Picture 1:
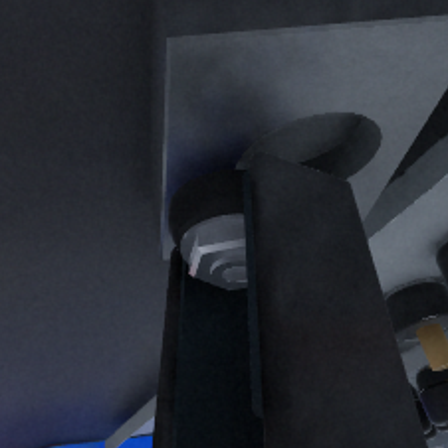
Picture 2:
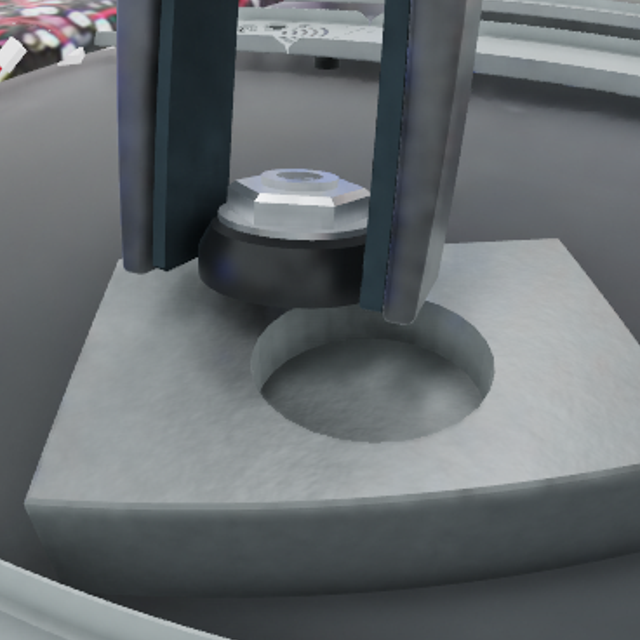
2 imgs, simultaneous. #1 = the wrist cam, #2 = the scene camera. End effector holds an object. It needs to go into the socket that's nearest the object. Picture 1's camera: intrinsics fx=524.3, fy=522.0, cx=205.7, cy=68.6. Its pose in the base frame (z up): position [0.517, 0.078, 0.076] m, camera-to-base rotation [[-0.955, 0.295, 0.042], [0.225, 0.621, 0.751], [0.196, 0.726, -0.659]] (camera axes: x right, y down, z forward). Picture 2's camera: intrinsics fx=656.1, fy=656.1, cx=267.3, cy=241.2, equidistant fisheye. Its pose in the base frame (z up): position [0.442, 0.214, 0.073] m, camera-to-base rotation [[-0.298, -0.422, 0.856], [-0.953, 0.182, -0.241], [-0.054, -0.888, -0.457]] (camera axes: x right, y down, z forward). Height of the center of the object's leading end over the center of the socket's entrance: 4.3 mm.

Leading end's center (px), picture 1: [235, 210]
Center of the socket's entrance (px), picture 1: [308, 159]
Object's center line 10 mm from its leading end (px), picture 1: [237, 251]
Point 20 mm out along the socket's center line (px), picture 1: [341, 245]
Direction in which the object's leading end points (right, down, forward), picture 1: [-0.01, -0.67, 0.74]
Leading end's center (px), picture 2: [295, 272]
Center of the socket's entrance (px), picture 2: [373, 356]
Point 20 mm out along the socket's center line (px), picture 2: [377, 223]
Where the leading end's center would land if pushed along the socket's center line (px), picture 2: [296, 296]
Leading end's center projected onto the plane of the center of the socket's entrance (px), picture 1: [230, 193]
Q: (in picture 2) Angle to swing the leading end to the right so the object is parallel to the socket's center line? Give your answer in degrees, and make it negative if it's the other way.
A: +4
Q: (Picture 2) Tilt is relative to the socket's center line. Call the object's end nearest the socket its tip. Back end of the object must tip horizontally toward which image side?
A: Left
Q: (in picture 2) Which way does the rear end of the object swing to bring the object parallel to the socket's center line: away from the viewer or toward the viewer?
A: Toward
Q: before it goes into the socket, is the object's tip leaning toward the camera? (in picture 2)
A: yes
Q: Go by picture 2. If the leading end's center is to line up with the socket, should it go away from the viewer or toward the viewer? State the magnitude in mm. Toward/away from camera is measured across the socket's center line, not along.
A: 15.6 mm toward
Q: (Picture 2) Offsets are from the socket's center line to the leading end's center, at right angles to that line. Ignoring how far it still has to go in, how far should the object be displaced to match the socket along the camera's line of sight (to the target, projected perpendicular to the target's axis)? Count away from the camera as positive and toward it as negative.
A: -15.6 mm
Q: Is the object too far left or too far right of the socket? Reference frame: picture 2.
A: left
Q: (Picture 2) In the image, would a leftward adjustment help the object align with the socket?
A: No
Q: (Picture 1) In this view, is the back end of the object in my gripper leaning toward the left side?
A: Yes
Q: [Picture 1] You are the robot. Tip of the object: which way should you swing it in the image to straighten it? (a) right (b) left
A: b
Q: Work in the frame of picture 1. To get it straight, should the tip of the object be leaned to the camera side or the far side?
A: Lean it 8° to the camera side.
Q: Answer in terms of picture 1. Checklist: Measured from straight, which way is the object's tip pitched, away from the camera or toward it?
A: The tip is pitched 8° away from the camera.
